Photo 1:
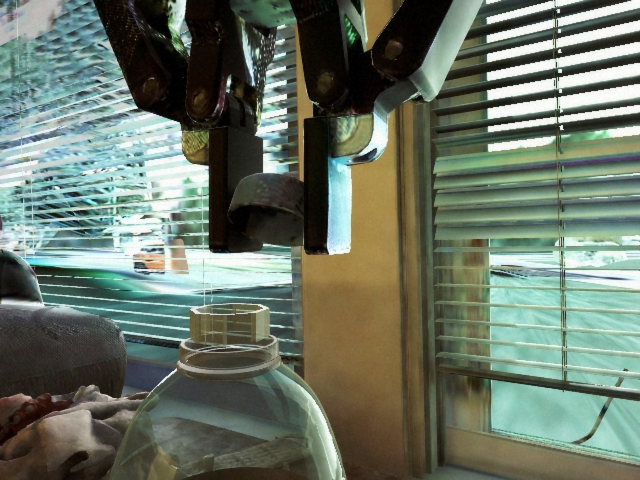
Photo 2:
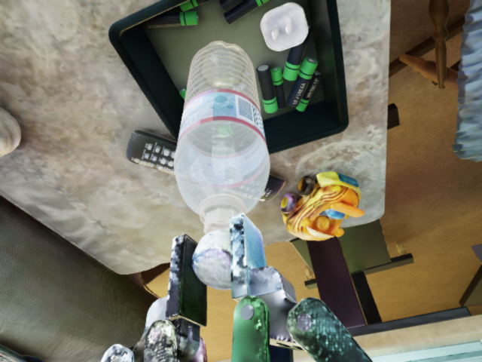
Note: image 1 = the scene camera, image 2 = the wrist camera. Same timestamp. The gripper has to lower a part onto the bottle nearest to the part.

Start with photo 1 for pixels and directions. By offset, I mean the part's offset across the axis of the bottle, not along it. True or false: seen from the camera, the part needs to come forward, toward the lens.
True
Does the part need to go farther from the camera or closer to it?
Closer to the camera, by 6.0 mm.
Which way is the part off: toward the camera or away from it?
Away from the camera, 6.0 mm.
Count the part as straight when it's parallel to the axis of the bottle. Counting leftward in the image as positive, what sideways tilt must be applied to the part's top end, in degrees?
13.9°
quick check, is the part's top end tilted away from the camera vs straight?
yes
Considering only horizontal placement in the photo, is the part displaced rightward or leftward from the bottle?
It's displaced rightward.
